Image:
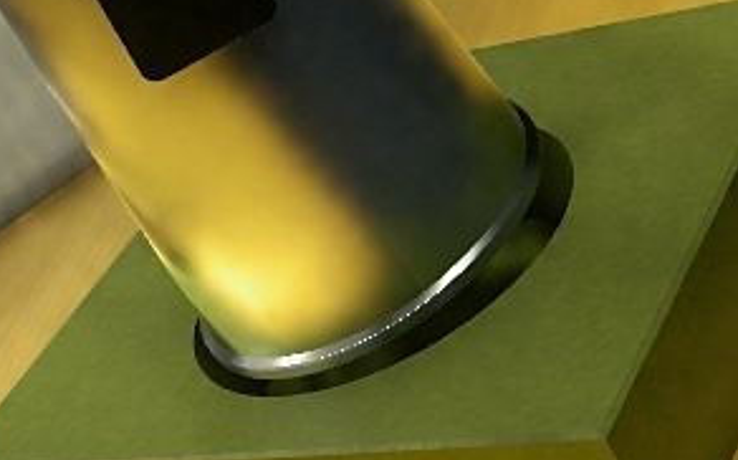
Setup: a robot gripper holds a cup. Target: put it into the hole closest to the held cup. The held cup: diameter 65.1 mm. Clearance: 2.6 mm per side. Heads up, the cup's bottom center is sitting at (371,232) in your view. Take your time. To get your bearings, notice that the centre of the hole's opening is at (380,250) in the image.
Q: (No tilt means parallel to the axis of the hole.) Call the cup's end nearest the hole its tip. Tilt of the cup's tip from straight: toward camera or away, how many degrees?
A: Away, 2°
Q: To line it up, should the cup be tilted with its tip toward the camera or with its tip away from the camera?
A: Tilt it 2° with its tip toward the camera.
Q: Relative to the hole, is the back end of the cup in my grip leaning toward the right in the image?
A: No
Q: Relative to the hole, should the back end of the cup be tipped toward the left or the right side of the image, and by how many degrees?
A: Toward the right side, 5 degrees
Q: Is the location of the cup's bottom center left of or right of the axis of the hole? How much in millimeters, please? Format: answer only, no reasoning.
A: right, 0.1 mm
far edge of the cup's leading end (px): (327,157)
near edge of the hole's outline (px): (434,344)
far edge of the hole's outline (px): (335,172)
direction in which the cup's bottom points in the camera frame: [0.51, 0.78, 0.36]
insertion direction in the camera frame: [0.45, 0.83, 0.33]
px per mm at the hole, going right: 6.0
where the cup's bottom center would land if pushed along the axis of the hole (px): (380,249)
